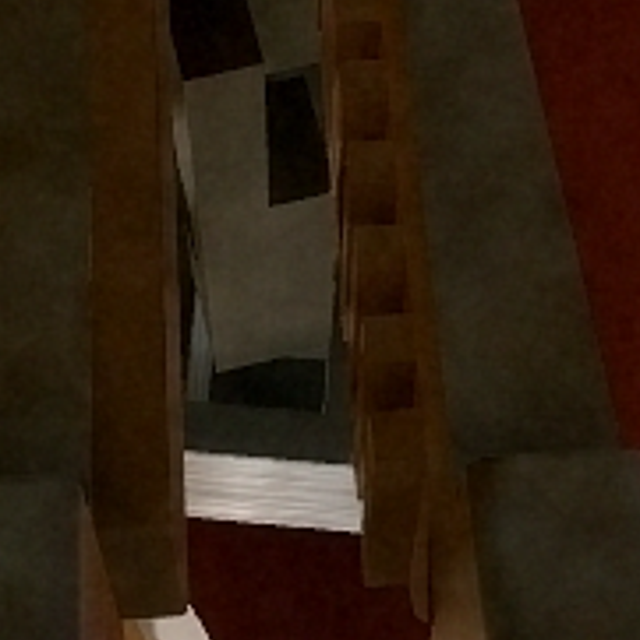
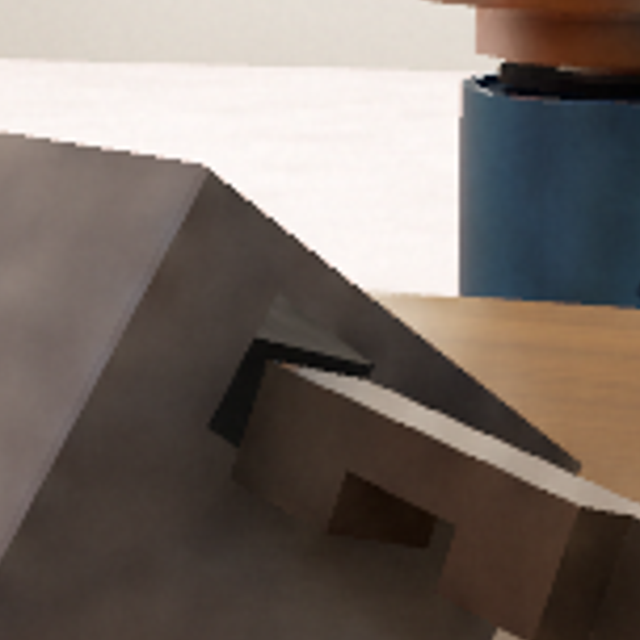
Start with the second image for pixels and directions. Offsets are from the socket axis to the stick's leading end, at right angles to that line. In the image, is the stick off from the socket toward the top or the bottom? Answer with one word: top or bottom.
bottom
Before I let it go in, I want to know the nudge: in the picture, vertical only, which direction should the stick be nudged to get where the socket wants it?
Up
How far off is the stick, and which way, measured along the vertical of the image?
2 mm toward the bottom
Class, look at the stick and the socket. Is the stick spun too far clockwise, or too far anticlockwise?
anticlockwise
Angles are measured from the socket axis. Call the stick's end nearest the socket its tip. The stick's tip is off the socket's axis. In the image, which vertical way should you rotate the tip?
Down
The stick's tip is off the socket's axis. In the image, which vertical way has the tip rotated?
Up
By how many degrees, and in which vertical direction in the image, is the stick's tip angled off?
7° up
